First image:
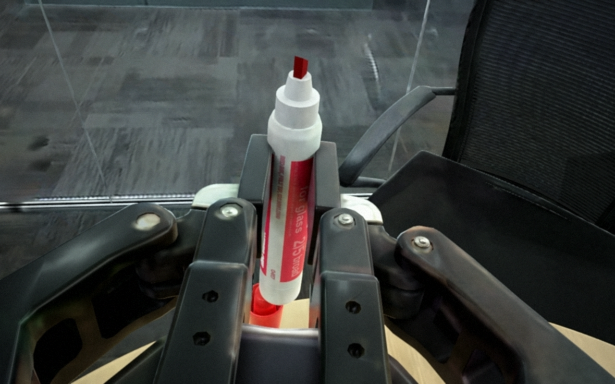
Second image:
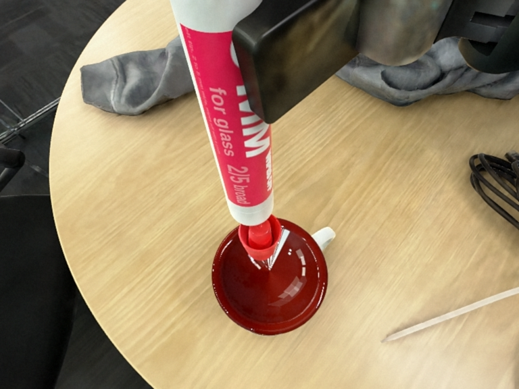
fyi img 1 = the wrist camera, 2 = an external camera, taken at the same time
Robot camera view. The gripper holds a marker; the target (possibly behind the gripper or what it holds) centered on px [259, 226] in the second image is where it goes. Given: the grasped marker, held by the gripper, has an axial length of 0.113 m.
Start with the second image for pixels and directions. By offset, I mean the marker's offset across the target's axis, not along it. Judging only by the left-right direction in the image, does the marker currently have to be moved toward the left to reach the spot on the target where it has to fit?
No
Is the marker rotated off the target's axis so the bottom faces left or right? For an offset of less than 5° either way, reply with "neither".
neither
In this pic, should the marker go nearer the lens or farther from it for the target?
Nearer
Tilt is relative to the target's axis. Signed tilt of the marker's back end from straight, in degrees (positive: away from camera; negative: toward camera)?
+3°
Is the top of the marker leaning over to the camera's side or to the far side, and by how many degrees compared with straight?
To the far side, 3 degrees.
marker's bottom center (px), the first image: (279, 288)
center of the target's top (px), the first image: (264, 292)
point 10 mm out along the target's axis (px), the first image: (263, 279)
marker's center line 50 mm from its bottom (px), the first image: (286, 211)
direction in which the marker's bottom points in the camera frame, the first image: [-0.10, 0.71, 0.69]
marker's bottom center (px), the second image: (251, 206)
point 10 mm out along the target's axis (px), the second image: (259, 217)
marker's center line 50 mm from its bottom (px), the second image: (238, 123)
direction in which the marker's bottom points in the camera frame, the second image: [0.04, 0.48, 0.88]
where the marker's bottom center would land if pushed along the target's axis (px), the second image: (252, 211)
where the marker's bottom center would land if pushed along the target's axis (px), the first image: (279, 296)
